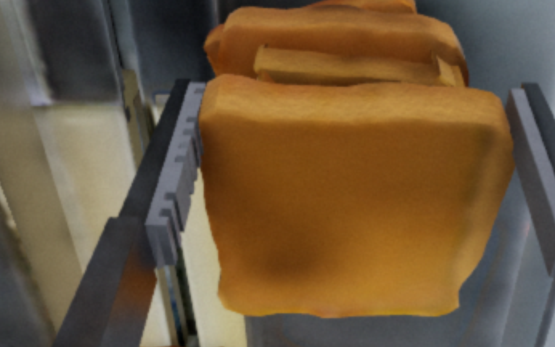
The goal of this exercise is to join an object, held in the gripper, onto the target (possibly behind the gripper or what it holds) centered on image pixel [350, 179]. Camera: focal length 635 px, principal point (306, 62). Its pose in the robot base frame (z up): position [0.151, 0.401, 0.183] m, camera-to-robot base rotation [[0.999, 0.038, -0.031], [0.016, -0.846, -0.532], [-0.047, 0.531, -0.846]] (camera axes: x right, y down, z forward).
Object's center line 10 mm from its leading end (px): (346, 226)
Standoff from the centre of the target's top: 10.9 mm
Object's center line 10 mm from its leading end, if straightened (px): (346, 222)
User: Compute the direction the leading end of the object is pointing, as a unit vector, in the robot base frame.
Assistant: [-0.01, 0.16, -0.99]
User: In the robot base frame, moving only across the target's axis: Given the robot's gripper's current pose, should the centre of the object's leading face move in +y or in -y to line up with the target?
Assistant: -y
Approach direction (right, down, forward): [0.05, -0.53, 0.85]
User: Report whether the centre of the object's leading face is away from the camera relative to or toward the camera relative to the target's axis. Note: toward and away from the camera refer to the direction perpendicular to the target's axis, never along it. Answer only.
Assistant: Toward
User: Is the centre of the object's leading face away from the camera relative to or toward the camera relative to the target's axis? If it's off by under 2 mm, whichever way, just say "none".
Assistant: Toward
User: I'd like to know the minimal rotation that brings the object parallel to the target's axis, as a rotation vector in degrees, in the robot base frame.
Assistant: [-9, 0, 0]
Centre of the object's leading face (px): (346, 196)
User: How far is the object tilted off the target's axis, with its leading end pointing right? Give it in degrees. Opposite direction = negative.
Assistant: 0
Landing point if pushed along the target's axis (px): (346, 170)
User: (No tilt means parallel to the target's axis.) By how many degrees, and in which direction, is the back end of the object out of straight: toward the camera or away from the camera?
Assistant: 9°, away from the camera
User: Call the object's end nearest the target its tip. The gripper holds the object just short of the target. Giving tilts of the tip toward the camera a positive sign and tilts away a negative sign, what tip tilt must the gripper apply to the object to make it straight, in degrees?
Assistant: -9°
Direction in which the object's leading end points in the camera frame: [0.04, -0.66, 0.75]
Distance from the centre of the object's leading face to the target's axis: 4.0 mm
